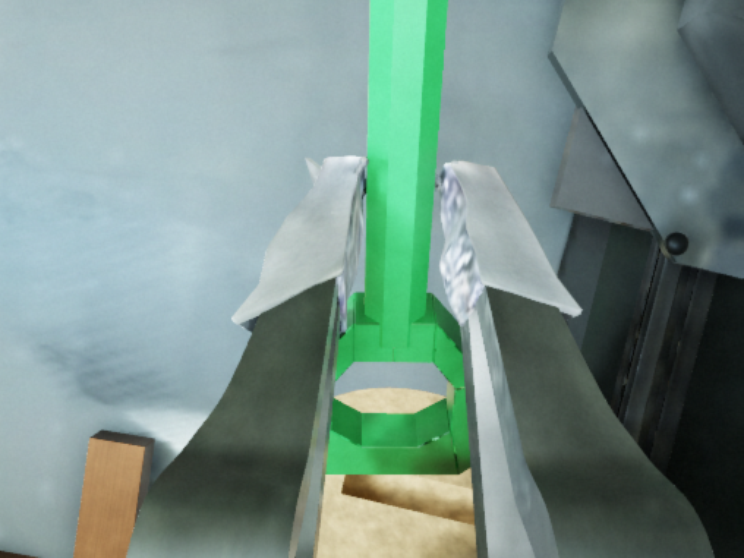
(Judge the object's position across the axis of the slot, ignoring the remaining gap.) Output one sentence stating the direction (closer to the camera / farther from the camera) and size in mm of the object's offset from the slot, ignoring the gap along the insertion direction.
The object is 15 mm closer to the camera.

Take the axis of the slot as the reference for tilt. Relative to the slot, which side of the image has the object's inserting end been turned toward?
Right

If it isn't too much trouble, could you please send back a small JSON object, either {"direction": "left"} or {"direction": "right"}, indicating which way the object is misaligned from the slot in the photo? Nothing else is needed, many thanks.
{"direction": "left"}

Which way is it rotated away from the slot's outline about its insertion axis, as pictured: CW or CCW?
CCW

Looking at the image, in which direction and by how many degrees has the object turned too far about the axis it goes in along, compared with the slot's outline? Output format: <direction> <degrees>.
counterclockwise 9.0

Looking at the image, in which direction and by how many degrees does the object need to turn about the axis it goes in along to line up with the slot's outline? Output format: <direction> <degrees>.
clockwise 9.0
